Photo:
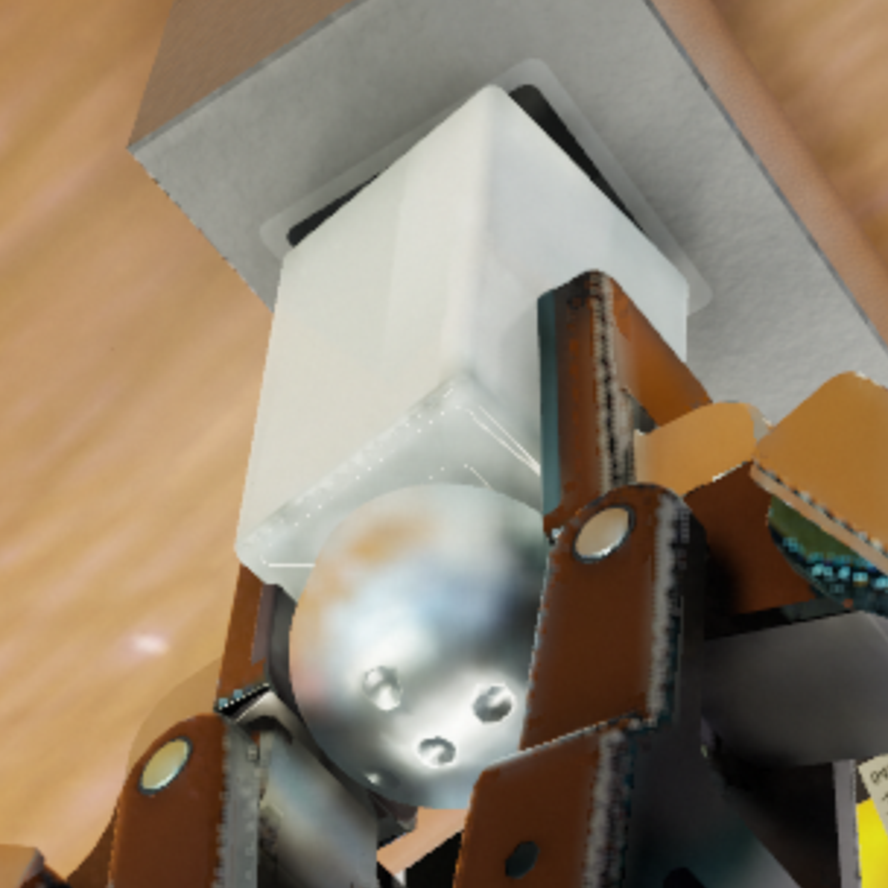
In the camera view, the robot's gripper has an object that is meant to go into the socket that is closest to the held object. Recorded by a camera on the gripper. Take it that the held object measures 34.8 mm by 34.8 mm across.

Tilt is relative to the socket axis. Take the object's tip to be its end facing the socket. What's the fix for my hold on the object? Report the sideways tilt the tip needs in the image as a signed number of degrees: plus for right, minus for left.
-4°
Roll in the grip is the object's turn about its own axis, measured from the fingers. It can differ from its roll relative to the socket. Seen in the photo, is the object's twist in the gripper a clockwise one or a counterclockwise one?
It's a counterclockwise twist.
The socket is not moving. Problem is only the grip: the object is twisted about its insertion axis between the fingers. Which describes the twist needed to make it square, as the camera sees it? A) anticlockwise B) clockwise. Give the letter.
B
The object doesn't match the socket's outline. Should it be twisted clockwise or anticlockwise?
clockwise
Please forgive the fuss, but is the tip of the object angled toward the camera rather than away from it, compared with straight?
No
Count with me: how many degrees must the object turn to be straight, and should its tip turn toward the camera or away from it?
5 degrees, toward the camera.
